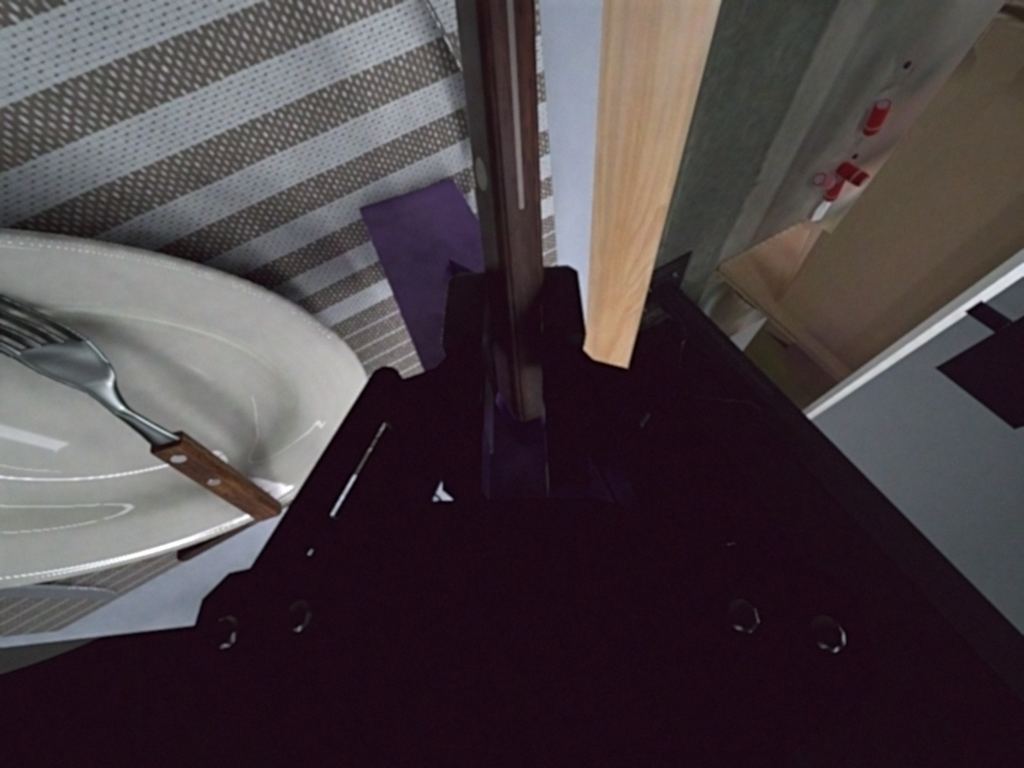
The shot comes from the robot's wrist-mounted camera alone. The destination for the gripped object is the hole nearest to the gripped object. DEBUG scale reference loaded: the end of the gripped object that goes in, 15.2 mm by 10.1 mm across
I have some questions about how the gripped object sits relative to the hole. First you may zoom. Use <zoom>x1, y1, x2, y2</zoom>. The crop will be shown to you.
<zoom>350, 220, 680, 550</zoom>
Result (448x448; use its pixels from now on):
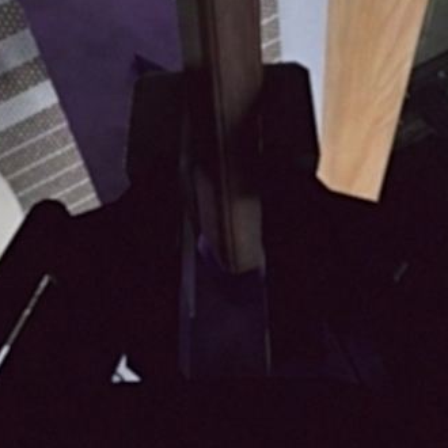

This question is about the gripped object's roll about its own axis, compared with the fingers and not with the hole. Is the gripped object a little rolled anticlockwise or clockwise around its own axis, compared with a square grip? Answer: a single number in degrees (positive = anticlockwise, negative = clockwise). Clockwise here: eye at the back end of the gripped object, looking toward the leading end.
+24.3

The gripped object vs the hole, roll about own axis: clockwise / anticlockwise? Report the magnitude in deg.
Clockwise, 0.4°

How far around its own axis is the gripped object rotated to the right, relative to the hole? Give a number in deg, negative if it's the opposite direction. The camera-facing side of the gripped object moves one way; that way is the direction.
-0.4
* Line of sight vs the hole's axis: 25.5°
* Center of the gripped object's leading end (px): (234, 254)

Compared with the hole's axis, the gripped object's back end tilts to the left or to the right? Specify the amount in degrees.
Left, 1.2°

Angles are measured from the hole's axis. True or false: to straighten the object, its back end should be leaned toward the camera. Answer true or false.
true

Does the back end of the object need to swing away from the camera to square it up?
No

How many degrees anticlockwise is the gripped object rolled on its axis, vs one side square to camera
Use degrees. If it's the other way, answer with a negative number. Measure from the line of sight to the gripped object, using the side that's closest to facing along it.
+21.2
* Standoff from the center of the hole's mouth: 2.5 mm
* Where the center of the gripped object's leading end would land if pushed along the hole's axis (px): (234, 260)
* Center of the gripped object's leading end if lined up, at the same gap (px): (242, 253)
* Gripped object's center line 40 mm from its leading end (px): (221, 68)
